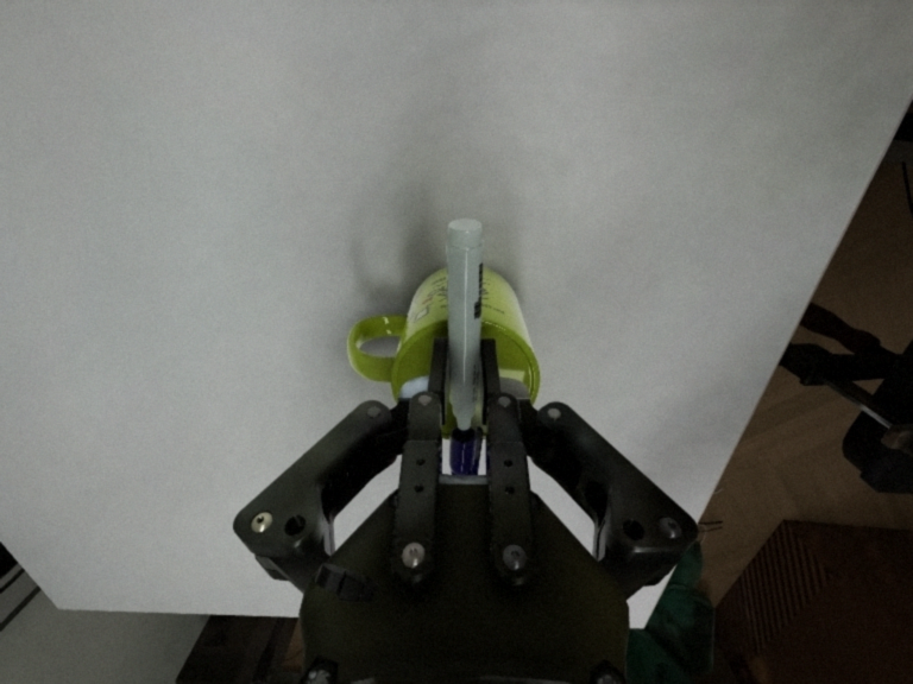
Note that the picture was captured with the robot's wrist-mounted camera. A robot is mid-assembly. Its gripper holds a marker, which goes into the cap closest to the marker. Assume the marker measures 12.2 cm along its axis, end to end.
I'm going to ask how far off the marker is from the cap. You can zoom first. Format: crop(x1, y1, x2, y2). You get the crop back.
crop(390, 390, 510, 510)
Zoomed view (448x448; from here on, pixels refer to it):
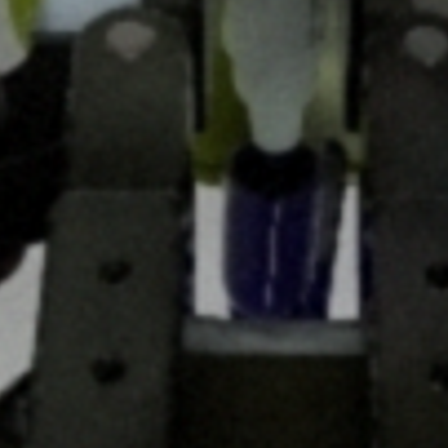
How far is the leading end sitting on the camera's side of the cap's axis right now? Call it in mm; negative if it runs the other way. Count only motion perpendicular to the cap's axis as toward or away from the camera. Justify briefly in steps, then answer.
Leading end at [275, 165], cap at [274, 166]
Gap along the axis ≈ 1.7 mm
Pushed straight in, it lands at [275, 173]
Its miss has a component of 6.8 px toward the camera
Scale that way ≈ 4.42 px/mm
Offset = 6.8 / 4.42 = 1.5 mm
So: 1.5
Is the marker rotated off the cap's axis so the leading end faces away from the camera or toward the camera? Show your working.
Leading end at [275, 165]
30 mm back along its center line: [276, 28]
If it were straight, that would be at [287, 4]
The difference has a component of 22.2 px toward the camera
At about 4.12 px/mm, that's 22.2 / 4.12 = 5.4 mm
Its rear end leans asin(5.4 / 30) = 10° that way, so its leading end points away from the camera
So: Away
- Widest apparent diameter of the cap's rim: 84 px
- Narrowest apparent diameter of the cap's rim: 57 px
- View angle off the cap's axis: 49°
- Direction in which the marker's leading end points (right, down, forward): [0.01, 0.79, 0.61]
